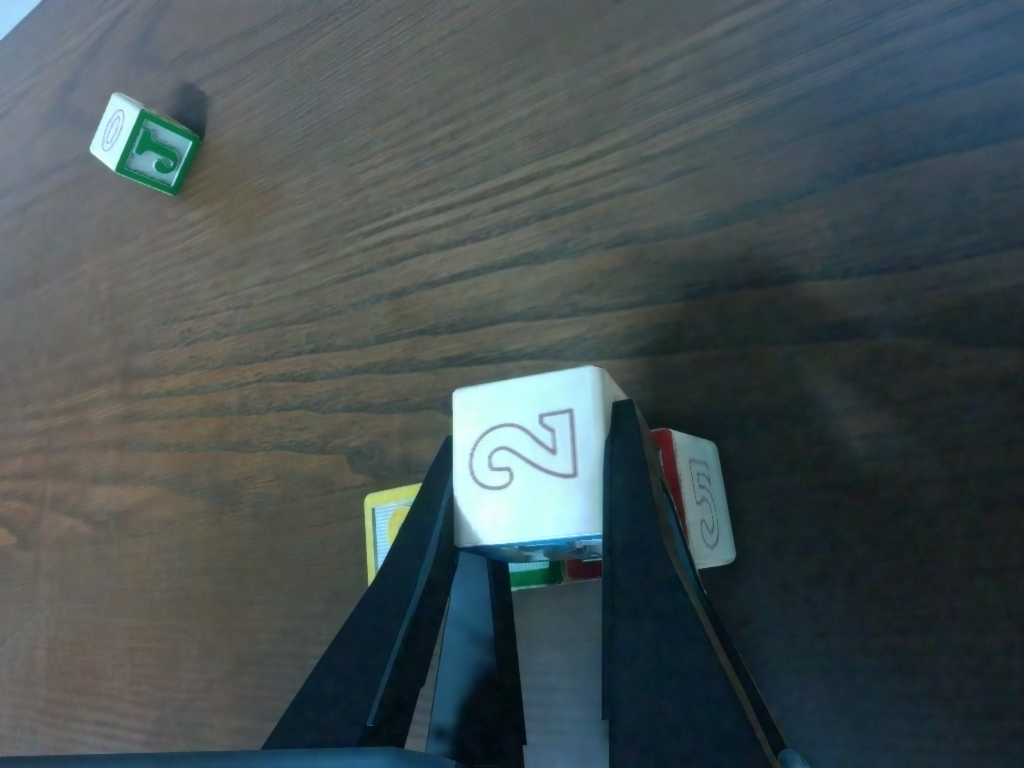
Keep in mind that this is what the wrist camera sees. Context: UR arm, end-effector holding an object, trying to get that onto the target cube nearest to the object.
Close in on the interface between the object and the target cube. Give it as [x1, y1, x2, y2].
[500, 320, 820, 640]
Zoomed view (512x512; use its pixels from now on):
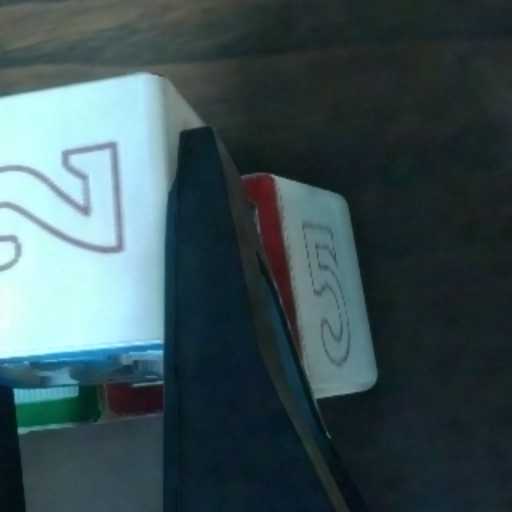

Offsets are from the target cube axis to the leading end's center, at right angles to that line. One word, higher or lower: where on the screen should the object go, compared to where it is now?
lower

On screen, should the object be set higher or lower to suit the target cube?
lower

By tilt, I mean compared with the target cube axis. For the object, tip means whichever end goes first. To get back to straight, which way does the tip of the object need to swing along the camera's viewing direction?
Toward the camera

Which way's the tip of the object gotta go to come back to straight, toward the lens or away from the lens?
Toward

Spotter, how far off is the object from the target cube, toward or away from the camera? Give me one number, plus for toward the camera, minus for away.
-5 mm

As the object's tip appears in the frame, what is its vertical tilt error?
Tip tilted down

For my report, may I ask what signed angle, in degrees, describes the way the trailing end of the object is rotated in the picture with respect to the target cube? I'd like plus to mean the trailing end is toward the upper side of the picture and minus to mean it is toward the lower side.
+9°

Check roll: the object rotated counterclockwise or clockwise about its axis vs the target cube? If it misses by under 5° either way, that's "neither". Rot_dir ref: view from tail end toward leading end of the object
neither

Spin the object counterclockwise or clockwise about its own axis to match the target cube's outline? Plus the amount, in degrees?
1° counterclockwise

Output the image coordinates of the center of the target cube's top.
[188, 297]

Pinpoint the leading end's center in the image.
[121, 267]

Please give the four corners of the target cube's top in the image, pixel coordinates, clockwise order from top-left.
[80, 207], [275, 167], [313, 401], [105, 420]

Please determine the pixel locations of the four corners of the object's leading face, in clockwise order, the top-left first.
[14, 174], [220, 143], [243, 373], [21, 391]

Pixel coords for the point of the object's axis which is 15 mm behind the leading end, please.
[83, 243]

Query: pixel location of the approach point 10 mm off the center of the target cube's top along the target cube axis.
[155, 295]

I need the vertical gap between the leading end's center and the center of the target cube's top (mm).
10

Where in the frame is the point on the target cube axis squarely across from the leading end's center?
[155, 295]

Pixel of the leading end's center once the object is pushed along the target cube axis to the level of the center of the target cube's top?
[155, 270]
